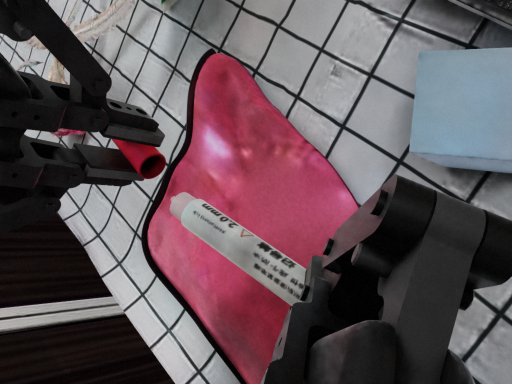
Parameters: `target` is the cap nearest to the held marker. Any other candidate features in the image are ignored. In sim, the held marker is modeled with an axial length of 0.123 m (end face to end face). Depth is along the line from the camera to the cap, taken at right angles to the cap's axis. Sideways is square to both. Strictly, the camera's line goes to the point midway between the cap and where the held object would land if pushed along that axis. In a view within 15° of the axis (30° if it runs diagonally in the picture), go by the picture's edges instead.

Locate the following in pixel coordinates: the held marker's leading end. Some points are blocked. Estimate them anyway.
x=172, y=198
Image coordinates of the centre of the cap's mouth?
x=152, y=166
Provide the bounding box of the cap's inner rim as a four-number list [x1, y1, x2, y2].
[141, 155, 164, 177]
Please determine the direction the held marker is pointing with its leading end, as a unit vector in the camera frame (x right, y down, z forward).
[-0.72, -0.44, 0.53]
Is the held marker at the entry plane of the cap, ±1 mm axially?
No
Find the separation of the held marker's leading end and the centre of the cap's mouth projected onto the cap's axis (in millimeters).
33 mm
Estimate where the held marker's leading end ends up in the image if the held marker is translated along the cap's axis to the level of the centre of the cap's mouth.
x=140, y=161
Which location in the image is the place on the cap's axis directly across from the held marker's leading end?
x=184, y=202
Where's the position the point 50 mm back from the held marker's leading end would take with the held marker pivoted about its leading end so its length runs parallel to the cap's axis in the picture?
x=232, y=266
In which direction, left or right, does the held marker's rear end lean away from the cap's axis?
Right
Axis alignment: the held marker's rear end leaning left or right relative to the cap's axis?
Right
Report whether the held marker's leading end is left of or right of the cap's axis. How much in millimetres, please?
Left, 3 mm
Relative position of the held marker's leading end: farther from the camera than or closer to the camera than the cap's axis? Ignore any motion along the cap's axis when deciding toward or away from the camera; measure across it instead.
Closer
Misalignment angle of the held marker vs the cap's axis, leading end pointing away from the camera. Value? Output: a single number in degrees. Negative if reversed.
1
